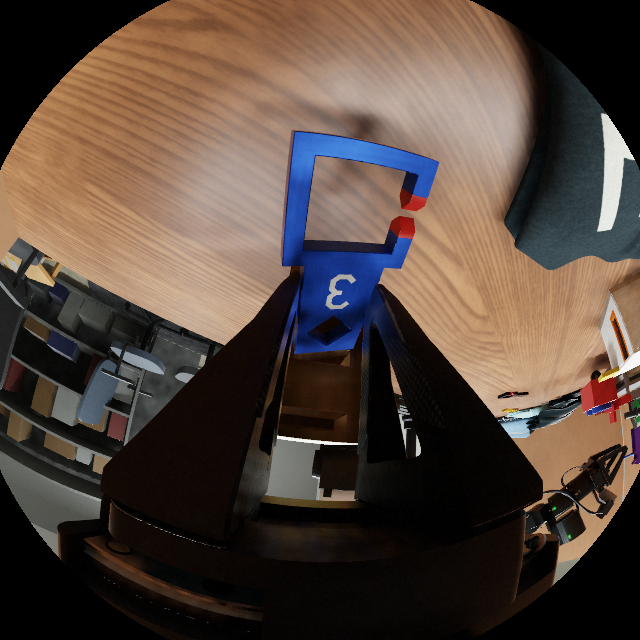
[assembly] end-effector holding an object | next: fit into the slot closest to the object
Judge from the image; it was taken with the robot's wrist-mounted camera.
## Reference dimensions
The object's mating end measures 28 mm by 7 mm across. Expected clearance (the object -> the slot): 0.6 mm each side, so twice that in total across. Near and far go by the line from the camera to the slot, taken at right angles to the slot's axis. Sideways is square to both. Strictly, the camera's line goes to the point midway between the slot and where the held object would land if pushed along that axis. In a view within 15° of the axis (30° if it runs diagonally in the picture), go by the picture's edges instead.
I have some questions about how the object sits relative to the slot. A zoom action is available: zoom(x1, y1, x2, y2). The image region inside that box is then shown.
zoom(180, 60, 510, 390)
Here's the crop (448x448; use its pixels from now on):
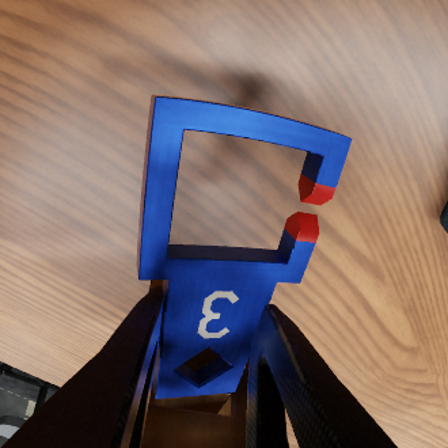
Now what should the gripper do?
Swing the object's back end 6° right and 13° to the near side, pivoting on its leading end. Turn it 15° clockwise, as seen from its back end. Move the object 3.4 mm to the near side. Then push it straight in.
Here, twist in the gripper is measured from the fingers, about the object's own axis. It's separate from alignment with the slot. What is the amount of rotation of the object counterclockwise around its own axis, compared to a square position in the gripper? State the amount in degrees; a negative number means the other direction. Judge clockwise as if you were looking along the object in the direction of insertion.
15
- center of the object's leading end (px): (194, 387)
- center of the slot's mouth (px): (190, 399)
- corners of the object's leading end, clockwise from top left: (152, 382), (229, 377), (235, 392), (155, 399)
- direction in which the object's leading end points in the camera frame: [-0.14, 0.69, 0.71]
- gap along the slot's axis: 2.5 mm
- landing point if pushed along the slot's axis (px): (193, 390)
